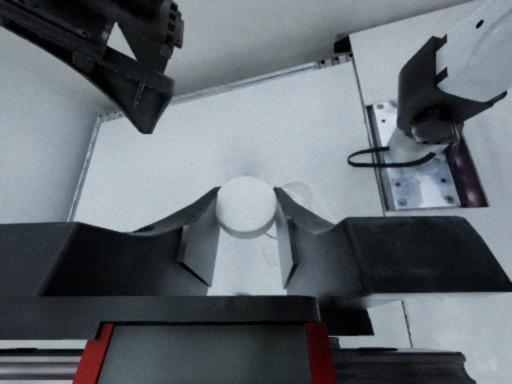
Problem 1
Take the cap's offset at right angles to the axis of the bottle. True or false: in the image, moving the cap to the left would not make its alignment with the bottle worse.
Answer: False

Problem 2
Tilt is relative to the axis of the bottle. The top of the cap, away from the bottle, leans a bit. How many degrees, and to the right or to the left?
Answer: 15° to the right

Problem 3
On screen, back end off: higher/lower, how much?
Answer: Higher, 12°

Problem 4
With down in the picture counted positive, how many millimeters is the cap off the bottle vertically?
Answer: 4 mm
